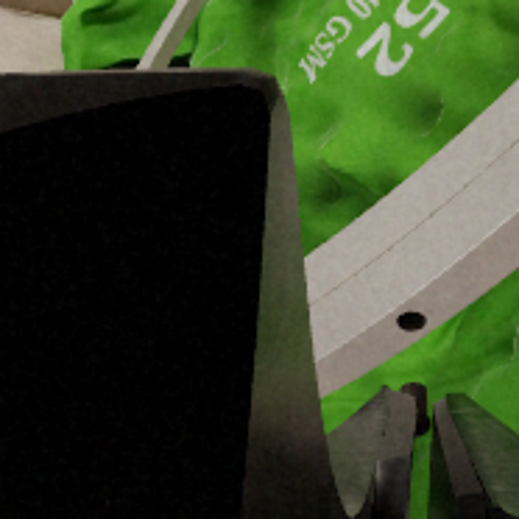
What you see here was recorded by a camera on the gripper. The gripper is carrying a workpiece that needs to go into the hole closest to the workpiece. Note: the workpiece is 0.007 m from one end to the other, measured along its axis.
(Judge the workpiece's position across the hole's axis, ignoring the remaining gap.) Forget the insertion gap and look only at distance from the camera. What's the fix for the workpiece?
Move it toward the camera.
